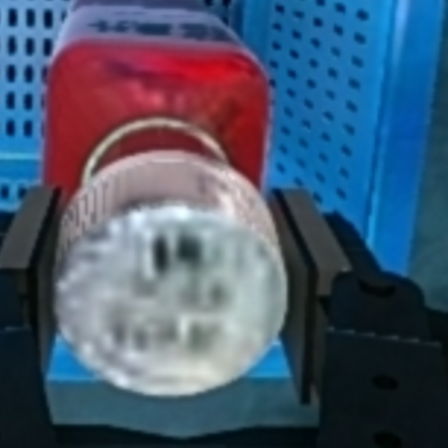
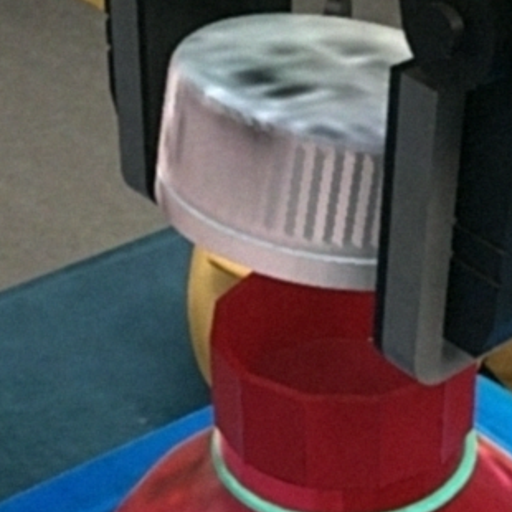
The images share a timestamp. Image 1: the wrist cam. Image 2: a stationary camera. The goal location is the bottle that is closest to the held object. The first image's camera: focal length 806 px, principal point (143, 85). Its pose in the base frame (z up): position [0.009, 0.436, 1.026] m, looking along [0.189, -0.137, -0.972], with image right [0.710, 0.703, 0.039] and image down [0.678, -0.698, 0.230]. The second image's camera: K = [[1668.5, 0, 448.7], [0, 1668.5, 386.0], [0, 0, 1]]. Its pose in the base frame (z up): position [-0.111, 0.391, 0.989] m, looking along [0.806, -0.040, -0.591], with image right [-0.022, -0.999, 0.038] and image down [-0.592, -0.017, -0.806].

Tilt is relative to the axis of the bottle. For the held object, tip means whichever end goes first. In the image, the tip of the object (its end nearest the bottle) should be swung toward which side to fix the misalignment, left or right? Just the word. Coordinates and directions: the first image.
left

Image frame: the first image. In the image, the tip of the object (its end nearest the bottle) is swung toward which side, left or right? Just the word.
right

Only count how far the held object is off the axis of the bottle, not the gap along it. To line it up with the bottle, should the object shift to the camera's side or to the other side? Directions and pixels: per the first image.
the other side

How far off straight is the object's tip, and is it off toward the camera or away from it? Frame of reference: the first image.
9°, toward the camera

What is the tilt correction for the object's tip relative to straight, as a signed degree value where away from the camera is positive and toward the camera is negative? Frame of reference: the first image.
+9°
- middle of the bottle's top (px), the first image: (163, 226)
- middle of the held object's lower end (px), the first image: (166, 249)
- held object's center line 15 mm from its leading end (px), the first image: (169, 300)
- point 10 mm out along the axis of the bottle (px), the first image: (166, 247)
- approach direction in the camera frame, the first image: [-0.04, -0.23, 0.97]
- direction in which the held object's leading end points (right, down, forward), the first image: [0.00, -0.38, 0.93]
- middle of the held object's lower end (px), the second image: (327, 206)
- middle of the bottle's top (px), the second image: (345, 322)
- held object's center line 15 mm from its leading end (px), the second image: (345, 87)
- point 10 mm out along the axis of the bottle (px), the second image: (345, 254)
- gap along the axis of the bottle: 18.4 mm
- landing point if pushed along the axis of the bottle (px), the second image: (327, 335)
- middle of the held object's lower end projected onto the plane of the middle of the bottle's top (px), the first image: (160, 210)

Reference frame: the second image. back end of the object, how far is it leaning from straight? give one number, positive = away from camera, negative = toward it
+5°

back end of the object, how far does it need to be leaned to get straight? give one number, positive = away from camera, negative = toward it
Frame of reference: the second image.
-5°

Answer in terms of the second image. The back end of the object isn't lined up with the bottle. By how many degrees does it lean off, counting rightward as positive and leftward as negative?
+8°
